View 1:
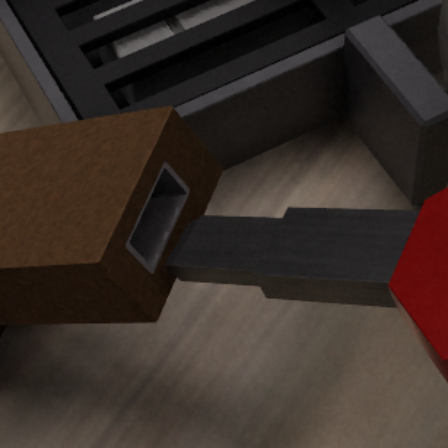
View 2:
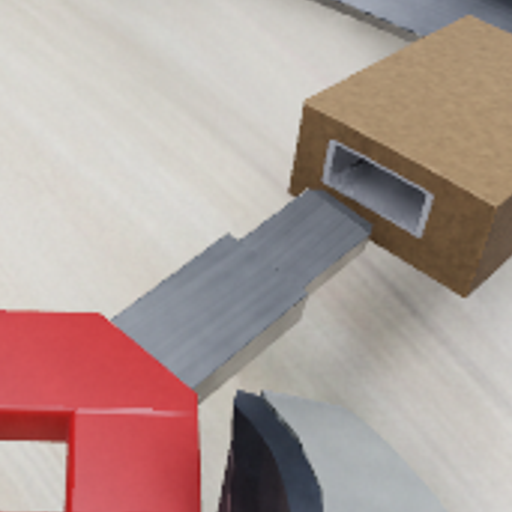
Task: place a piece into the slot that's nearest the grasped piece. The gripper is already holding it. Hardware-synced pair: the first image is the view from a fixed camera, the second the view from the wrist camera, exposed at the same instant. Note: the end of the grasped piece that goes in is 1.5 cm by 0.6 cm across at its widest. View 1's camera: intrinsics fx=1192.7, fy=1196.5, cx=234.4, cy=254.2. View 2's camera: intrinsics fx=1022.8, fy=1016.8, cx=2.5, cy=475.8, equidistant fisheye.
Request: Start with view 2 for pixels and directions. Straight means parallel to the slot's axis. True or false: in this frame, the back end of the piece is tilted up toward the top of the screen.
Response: False
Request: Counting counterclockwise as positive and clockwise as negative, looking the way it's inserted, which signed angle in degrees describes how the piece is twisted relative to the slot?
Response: -7°
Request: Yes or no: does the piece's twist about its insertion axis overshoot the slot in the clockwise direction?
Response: Yes
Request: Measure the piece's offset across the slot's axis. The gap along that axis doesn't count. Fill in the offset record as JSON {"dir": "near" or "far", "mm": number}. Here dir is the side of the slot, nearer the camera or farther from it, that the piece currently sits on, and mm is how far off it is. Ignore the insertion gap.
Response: {"dir": "far", "mm": 6}
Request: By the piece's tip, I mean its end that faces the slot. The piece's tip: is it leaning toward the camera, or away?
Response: toward
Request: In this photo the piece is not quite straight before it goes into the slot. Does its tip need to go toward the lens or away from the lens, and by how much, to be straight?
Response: Away from the lens, 7°
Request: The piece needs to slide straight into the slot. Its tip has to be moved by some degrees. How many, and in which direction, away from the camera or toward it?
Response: 7 degrees, away from the camera.
